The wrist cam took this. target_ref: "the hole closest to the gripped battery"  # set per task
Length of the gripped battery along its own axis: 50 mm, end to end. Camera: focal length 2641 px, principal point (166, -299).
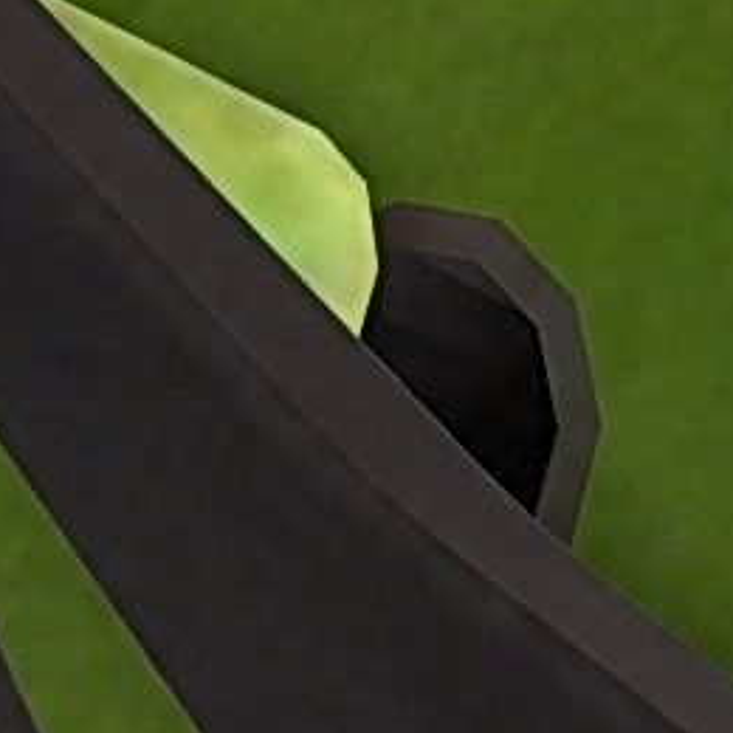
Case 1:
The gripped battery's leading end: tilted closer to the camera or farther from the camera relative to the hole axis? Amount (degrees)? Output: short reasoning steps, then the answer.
If it were straight, the gripped battery would be seen about 41° from end-on
It's seen about 45° from end-on
Its rear end leans 45 - 41 = 4° farther from the camera, so its leading end points closer to the camera
Answer: closer, 4 deg
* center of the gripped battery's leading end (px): (257, 296)
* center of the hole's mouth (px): (383, 440)
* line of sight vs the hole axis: 37 deg
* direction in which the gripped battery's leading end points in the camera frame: [0.67, 0.42, 0.60]
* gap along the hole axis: 11.1 mm
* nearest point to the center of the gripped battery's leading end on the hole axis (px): (227, 371)
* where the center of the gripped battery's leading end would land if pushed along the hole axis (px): (410, 369)
